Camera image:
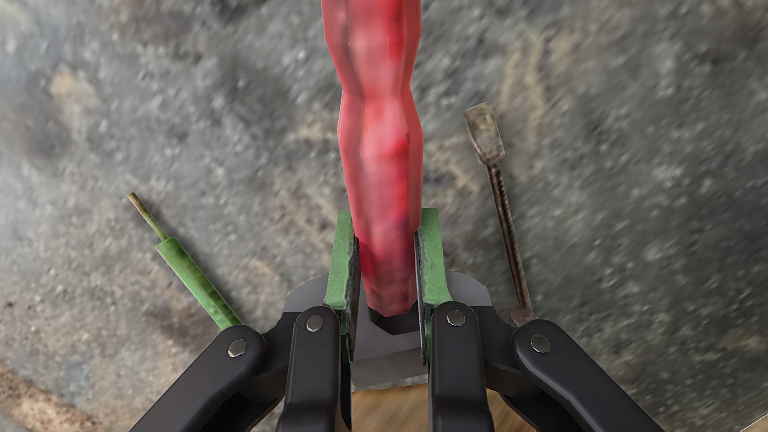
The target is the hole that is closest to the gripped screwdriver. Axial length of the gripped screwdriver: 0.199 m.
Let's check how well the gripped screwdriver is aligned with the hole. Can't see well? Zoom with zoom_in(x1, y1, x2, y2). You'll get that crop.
zoom_in(270, 130, 530, 390)
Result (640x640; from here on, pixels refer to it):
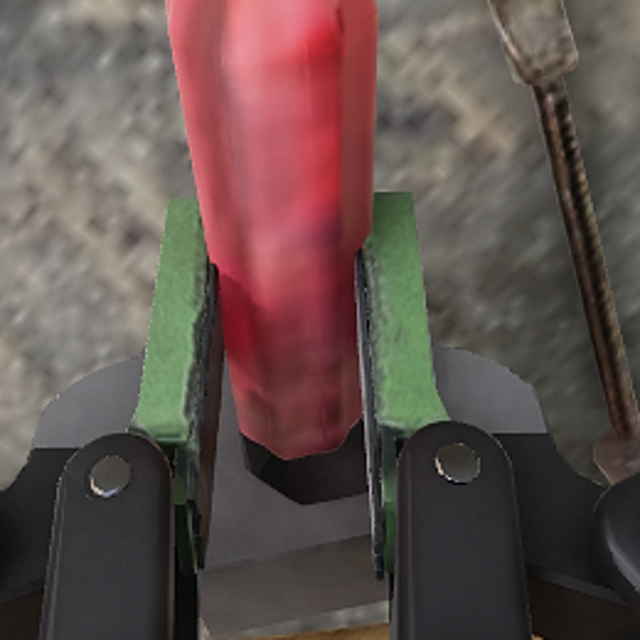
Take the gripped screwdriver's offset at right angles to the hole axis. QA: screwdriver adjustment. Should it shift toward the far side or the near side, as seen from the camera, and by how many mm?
Near side, 3.0 mm
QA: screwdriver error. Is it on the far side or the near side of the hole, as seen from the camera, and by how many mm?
Far side, 3.0 mm
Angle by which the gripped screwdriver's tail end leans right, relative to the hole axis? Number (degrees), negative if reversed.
+1
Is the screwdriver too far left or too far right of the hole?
left
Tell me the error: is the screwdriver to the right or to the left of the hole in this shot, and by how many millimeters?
To the left, 3.0 millimeters
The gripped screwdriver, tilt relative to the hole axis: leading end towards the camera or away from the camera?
Towards
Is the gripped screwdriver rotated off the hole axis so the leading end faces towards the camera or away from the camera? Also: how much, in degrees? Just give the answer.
Towards, 2°
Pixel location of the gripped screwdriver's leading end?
[300, 406]
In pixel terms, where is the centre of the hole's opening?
[318, 424]
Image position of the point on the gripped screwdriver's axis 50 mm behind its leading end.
[281, 205]
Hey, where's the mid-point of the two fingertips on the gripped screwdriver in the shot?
[289, 248]
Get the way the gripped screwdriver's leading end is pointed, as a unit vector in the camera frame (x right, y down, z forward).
[0.07, 0.72, 0.69]
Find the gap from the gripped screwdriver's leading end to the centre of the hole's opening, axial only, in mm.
2.0 mm
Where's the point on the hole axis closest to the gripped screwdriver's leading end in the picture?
[318, 419]
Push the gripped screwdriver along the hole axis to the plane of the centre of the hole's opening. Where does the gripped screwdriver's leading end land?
[300, 411]
